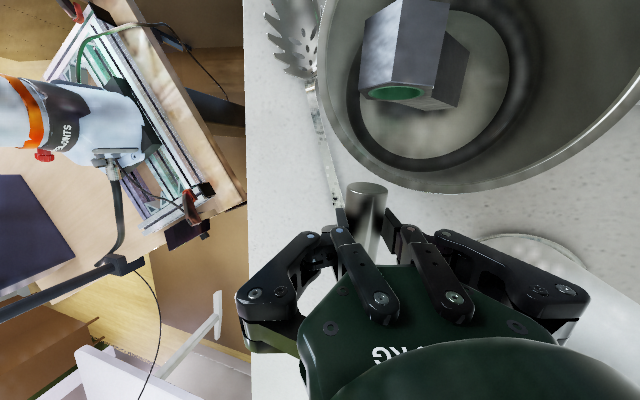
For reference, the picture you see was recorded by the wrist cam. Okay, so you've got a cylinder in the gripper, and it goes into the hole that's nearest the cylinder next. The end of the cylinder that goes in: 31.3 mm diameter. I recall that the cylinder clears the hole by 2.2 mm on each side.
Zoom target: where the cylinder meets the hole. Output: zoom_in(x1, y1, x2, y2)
zoom_in(220, 0, 540, 320)
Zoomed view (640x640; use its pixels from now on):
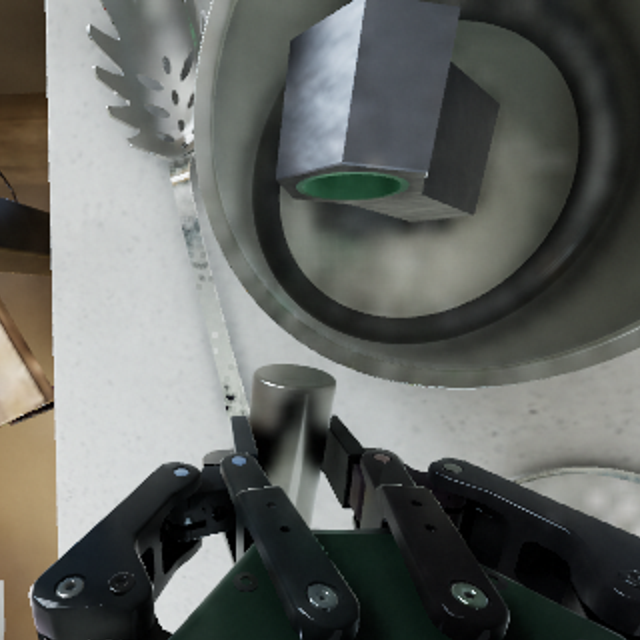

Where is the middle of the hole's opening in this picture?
(350, 188)

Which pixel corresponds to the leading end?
(294, 374)

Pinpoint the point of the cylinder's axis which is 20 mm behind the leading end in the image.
(288, 422)

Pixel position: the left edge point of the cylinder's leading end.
(253, 369)

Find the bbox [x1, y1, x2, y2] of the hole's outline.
[302, 174, 401, 199]

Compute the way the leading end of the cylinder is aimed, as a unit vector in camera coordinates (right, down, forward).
[0.04, -0.93, -0.37]

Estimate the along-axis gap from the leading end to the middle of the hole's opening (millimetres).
70

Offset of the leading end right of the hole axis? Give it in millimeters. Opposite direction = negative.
-11

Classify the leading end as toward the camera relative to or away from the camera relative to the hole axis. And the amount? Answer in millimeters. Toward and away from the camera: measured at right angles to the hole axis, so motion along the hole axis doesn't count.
Hard to tell from this view: probably between 32 mm toward and 20 mm toward. I'd look again from closer, or from another side.

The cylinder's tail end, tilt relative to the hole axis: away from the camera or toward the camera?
away
